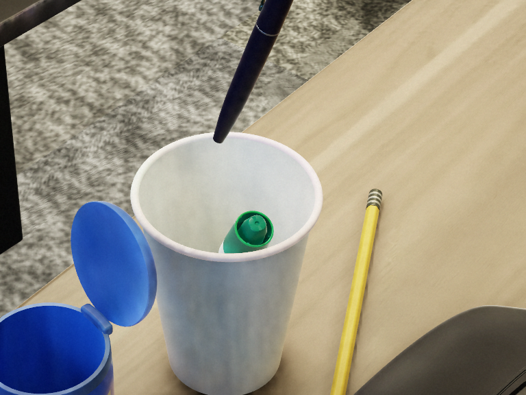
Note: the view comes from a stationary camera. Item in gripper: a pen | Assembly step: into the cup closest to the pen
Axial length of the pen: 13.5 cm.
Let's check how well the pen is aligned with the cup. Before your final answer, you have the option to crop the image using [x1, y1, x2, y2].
[70, 0, 380, 310]
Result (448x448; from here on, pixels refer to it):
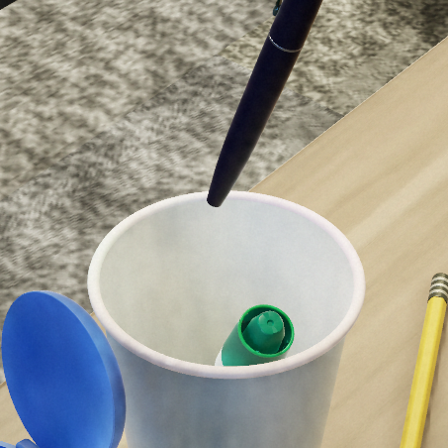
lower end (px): (214, 201)
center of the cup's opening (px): (227, 276)
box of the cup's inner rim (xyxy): [98, 196, 354, 365]
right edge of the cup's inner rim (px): (357, 279)
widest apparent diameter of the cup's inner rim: 256 px
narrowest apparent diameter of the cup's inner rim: 168 px
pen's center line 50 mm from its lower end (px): (263, 89)
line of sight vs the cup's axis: 49 degrees
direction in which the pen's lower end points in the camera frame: [-0.31, 0.63, 0.71]
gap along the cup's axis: 28 mm
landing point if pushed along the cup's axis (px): (213, 268)
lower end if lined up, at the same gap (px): (229, 209)
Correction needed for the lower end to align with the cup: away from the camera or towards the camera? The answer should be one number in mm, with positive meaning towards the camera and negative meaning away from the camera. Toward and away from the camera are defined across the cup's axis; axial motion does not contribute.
4
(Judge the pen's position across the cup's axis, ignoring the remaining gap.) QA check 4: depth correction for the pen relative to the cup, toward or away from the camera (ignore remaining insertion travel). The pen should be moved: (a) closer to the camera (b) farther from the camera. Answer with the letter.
a
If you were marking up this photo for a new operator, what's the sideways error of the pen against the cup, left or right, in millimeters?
Left, 5 mm
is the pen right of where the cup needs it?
no
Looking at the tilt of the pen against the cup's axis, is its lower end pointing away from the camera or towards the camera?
away
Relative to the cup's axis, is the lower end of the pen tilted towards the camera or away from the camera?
away
